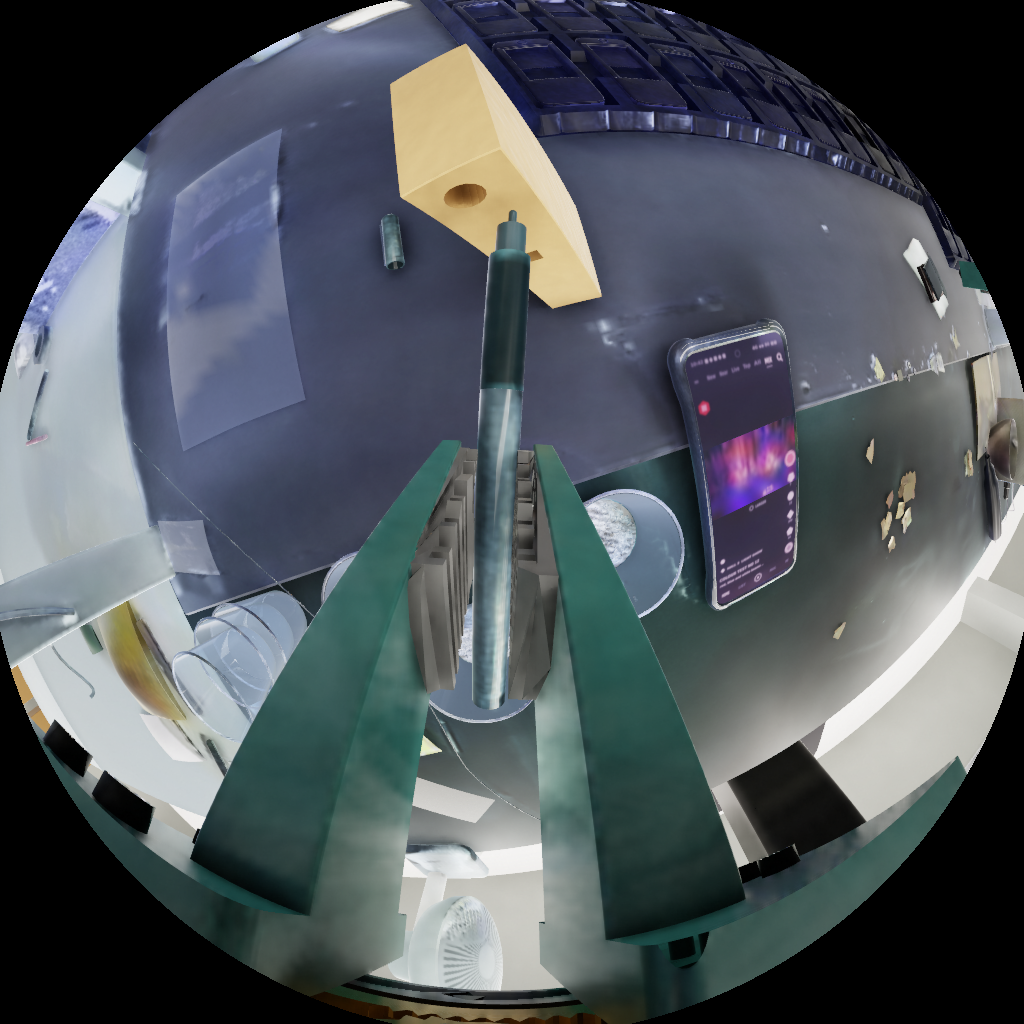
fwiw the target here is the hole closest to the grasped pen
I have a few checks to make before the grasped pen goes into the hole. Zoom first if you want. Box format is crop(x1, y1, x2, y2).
crop(370, 140, 590, 360)
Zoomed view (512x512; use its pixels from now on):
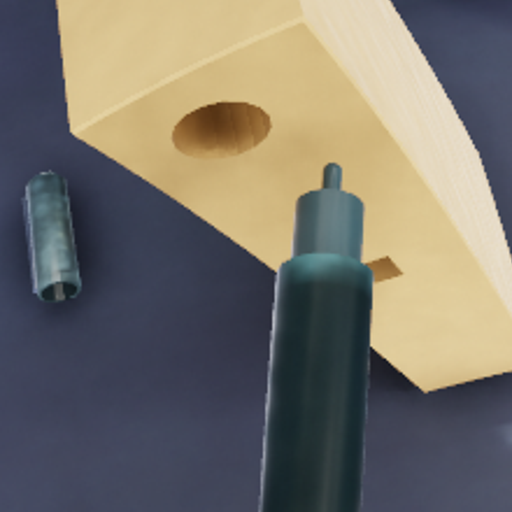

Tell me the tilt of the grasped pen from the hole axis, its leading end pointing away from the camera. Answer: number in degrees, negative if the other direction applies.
0

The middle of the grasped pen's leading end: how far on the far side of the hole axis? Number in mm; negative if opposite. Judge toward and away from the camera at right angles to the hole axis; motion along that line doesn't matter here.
1.8

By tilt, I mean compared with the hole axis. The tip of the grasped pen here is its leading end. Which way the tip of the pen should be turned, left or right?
It should be turned to the left.

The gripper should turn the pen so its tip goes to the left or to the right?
So the tip goes to the left.

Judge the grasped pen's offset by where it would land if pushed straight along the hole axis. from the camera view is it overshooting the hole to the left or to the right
to the right

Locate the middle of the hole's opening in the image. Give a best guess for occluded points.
(221, 131)

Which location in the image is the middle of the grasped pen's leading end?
(332, 164)

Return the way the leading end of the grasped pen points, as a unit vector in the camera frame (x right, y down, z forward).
[0.05, -0.97, -0.22]

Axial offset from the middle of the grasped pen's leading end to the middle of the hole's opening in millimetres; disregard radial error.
6.3 mm

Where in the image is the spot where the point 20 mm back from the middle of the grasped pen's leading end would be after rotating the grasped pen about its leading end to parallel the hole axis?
(372, 324)

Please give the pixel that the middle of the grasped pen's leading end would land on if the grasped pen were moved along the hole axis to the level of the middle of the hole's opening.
(321, 121)
